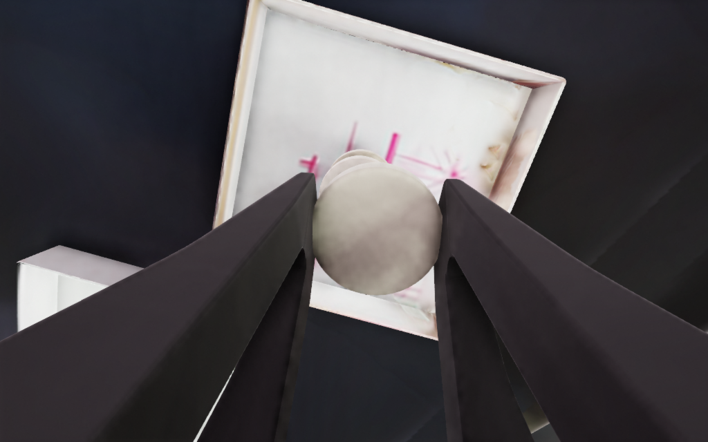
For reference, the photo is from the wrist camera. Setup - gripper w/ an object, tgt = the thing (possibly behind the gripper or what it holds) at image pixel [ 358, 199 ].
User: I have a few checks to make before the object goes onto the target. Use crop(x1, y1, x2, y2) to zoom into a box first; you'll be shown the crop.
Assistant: crop(250, 120, 470, 340)
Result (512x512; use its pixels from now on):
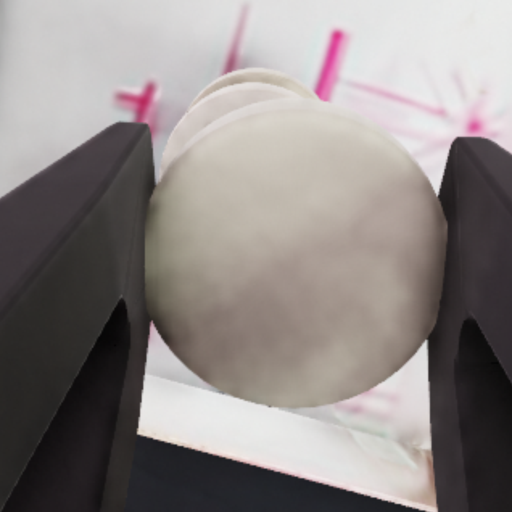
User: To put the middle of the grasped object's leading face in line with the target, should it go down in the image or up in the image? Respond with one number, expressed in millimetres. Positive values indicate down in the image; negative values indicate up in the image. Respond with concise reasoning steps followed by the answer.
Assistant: Leading end at (291, 235), target at (252, 185)
Gap along the axis ≈ 33.8 mm
Pushed straight on, it lands at (288, 165)
Its miss has a component of 20.5 px up in the image
Scale that way ≈ 7.09 px/mm
Offset = 20.5 / 7.09 = 2.9 mm
Answer: 2.9
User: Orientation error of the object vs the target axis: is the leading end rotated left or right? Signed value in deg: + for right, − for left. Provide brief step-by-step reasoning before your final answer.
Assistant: Leading end at (291, 235)
10 mm back along its center line: (292, 267)
If it were straight, that would be at (293, 269)
The difference has a component of 0.9 px left
At about 12.0 px/mm, that's 0.9 / 12.0 = 0.1 mm
Its rear end leans asin(0.1 / 10) = 1° that way, so its leading end points right
Answer: 1
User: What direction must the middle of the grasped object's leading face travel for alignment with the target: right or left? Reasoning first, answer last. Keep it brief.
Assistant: Leading end at (291, 235), target at (252, 185)
Gap along the axis ≈ 33.8 mm
Pushed straight on, it lands at (288, 165)
Its miss has a component of 35.5 px right
Scale that way ≈ 7.23 px/mm
Offset = 35.5 / 7.23 = 4.9 mm
Answer: left
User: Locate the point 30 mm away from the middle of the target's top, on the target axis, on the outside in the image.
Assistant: (242, 251)
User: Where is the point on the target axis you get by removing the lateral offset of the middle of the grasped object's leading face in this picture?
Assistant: (240, 263)
